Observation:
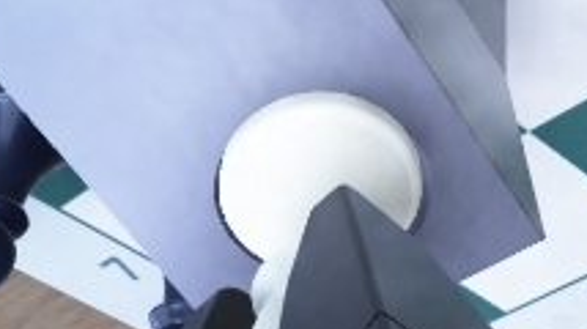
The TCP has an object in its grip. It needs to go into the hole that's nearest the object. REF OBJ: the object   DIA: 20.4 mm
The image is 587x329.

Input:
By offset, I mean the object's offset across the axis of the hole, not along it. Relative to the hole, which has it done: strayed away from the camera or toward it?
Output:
toward
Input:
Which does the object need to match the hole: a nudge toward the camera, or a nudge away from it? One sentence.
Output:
It needs a nudge away from the camera.
